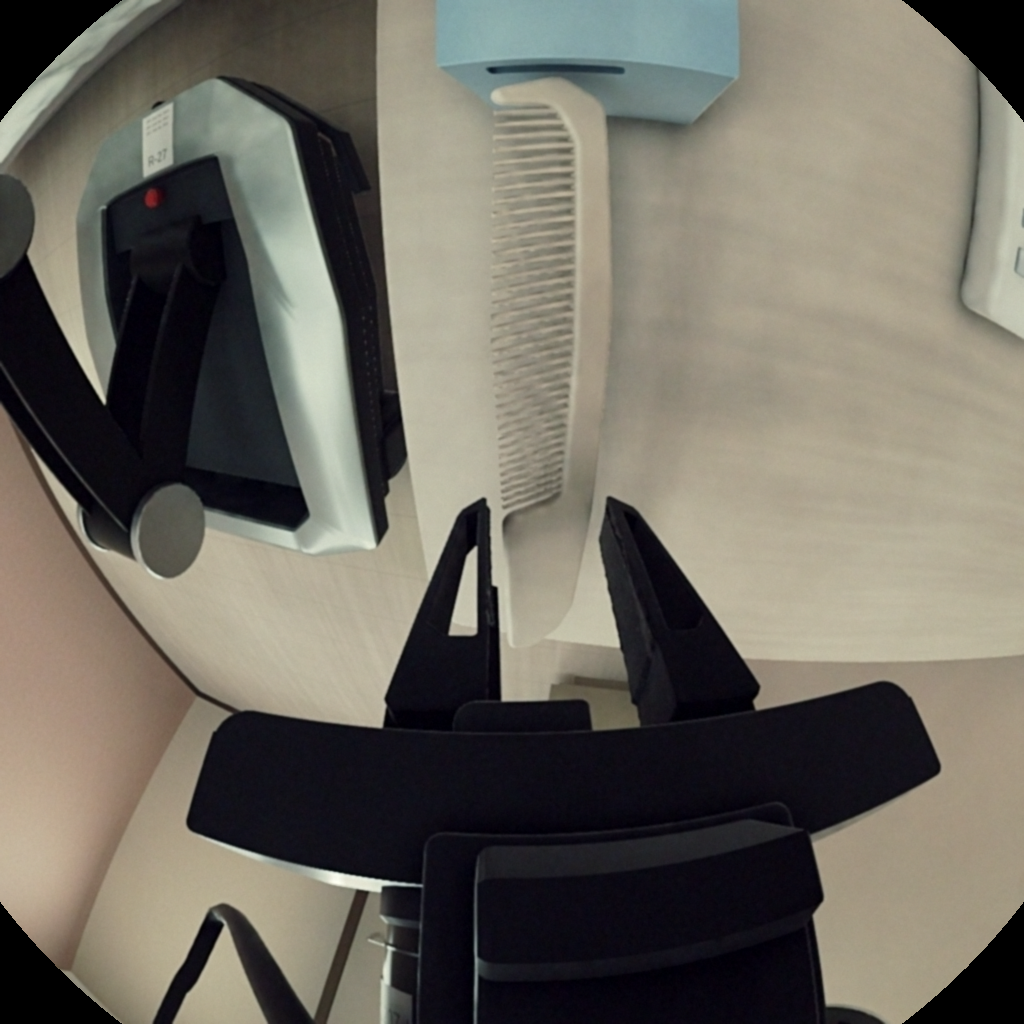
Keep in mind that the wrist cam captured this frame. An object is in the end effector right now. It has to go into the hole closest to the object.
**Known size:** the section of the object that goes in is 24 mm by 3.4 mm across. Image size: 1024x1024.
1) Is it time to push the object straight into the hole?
Not yet. Turn the object 31.8 degrees anticlockwise, as seen from its back end. Then slide it straight in.

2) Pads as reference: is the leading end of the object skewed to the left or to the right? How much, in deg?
right, 0.3 degrees

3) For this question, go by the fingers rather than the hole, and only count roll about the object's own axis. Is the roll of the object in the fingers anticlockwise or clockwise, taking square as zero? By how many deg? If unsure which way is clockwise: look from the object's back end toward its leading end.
clockwise, 19.8 degrees
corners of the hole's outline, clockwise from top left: (483,67), (625,67), (624,74), (490,74)
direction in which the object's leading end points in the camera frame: [0.00, -0.77, -0.63]
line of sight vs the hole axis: 71.6 degrees
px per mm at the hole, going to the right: 5.4
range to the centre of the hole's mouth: 9.8 cm
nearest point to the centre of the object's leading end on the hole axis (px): (555,78)
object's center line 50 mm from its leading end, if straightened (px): (550,312)
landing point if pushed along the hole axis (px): (554,67)
